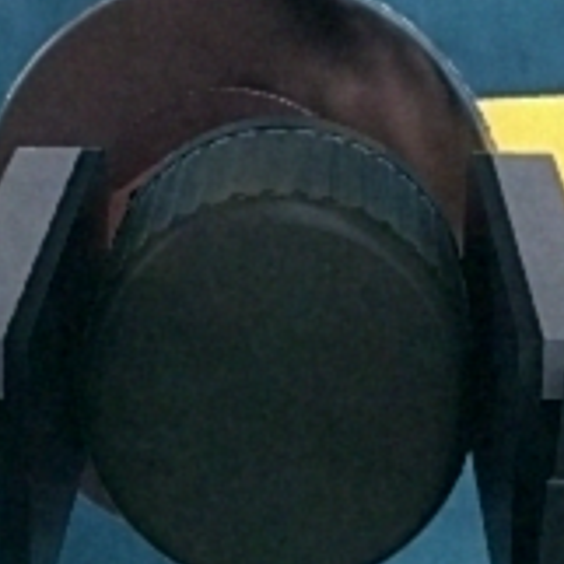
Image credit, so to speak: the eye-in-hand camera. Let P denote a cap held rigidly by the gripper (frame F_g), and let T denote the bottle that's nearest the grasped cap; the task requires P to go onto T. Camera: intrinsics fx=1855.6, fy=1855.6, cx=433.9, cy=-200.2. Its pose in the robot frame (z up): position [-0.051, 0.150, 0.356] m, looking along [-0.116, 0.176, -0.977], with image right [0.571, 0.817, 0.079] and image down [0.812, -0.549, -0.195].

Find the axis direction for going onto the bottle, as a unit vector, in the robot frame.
[0.00, 0.00, -1.00]

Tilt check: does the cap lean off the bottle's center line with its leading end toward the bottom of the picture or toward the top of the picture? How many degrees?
Up, 17°

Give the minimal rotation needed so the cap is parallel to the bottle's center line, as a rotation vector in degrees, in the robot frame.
[-11, -13, 0]

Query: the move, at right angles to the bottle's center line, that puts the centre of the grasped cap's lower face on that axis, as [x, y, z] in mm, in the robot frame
[-5.0, -3.0, 0.0]

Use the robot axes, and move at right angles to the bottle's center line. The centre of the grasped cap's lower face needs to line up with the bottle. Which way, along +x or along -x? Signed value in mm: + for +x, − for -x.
-5.0

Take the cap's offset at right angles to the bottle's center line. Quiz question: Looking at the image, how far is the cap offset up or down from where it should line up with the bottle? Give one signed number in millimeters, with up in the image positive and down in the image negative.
-2.3 mm

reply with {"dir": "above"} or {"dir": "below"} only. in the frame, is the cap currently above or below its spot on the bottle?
{"dir": "below"}

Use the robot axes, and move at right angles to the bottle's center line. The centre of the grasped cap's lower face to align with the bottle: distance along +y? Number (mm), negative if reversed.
-3.0

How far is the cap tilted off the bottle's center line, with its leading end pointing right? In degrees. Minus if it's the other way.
1
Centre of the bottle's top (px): (223, 266)
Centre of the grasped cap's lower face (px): (286, 299)

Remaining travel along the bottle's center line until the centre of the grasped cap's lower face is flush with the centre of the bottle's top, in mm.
Can't tell exactly from nearly end-on: probably 0 to 9 mm. A side view would help.
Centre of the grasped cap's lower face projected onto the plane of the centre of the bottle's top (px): (286, 294)
